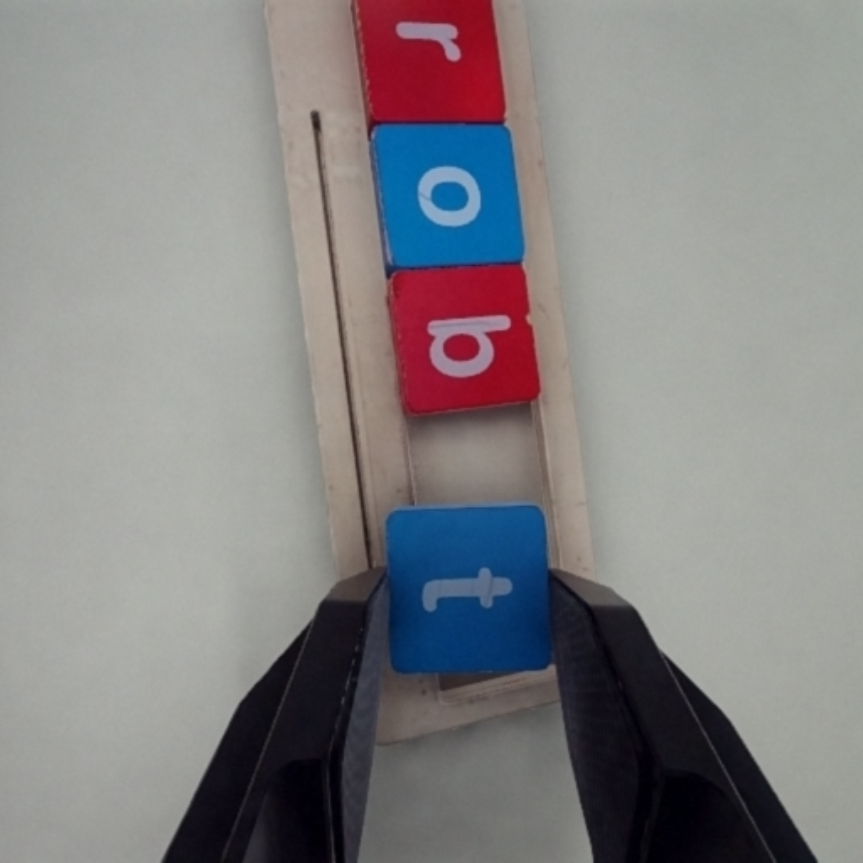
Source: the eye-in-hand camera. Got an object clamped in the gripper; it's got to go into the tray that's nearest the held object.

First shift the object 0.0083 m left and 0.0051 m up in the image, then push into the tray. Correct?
Not yet. That move goes the wrong way. Swing the object's rear end 14° right, pivoting on its leading end. Twist it 5° counterclockwise, as seen from its rear end. Move the object 0.0083 m right and 0.0051 m up in the image. Then guide it straight in.
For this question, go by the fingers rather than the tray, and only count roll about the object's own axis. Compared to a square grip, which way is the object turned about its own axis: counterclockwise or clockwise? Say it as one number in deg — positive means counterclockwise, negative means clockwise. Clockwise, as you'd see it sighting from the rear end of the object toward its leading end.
4
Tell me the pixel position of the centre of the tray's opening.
(491, 545)
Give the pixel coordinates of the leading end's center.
(466, 578)
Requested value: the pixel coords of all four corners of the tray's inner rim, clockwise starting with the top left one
(402, 411), (539, 395), (574, 672), (440, 705)
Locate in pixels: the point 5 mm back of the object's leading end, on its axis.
(467, 584)
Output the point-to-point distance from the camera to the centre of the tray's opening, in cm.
11.9 cm
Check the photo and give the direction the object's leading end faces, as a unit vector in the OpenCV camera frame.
[0.04, 0.06, 1.00]
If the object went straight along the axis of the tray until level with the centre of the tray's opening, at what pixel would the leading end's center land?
(457, 569)
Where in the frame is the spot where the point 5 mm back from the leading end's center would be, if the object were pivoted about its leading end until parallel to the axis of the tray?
(472, 584)
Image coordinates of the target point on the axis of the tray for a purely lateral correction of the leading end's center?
(502, 553)
